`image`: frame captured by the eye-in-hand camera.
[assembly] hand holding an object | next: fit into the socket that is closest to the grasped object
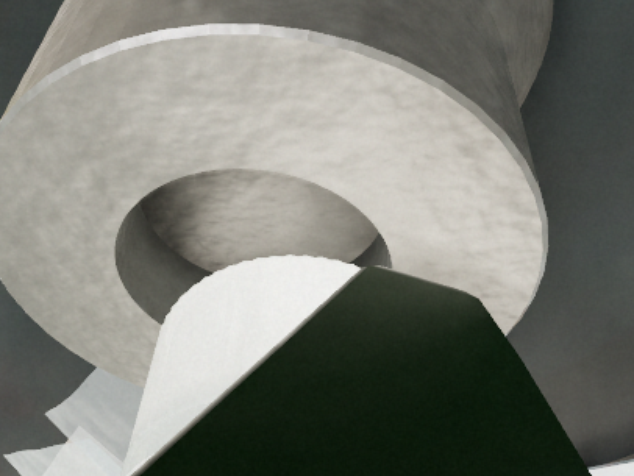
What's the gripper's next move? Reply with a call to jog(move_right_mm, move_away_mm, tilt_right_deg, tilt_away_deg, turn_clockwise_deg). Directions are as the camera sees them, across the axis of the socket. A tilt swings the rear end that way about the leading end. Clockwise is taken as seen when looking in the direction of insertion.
jog(-6.1, -2.3, 0, 6, 0)
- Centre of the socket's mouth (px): (251, 275)
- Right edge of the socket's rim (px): (394, 289)
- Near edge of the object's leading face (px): (311, 249)
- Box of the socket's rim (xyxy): [115, 169, 392, 356]
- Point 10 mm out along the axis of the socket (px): (242, 346)
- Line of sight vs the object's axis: 50 degrees
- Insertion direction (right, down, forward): [0.11, -0.73, 0.67]
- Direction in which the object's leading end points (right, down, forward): [0.10, -0.65, 0.75]
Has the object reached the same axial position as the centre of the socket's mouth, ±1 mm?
No
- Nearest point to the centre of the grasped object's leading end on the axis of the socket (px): (243, 337)
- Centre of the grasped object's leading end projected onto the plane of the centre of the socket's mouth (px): (301, 293)
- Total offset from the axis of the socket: 6.5 mm
